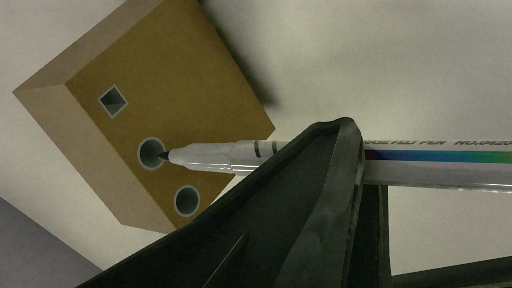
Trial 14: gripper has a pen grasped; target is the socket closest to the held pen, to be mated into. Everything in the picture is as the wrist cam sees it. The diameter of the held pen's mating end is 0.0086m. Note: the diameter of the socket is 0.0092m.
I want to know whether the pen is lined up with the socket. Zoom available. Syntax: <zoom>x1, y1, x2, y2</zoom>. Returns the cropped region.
<zoom>100, 90, 210, 200</zoom>
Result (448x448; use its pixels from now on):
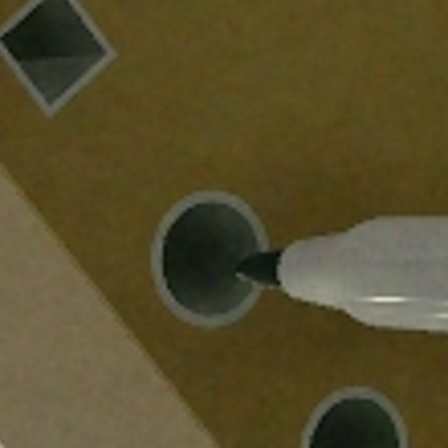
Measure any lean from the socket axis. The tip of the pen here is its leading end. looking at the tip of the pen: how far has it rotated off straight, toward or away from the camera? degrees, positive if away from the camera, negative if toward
-5.8°
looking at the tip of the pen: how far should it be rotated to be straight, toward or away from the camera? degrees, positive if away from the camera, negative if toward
+5.8°
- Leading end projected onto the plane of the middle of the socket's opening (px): (213, 266)
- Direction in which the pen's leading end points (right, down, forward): [-0.74, -0.01, 0.67]
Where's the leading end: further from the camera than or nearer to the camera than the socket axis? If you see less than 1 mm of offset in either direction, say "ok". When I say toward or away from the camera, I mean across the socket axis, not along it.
ok
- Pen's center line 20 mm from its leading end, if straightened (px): (392, 273)
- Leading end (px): (242, 267)
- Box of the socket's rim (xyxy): [161, 201, 259, 316]
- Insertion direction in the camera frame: [-0.67, -0.01, 0.75]
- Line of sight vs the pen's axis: 38.7 degrees
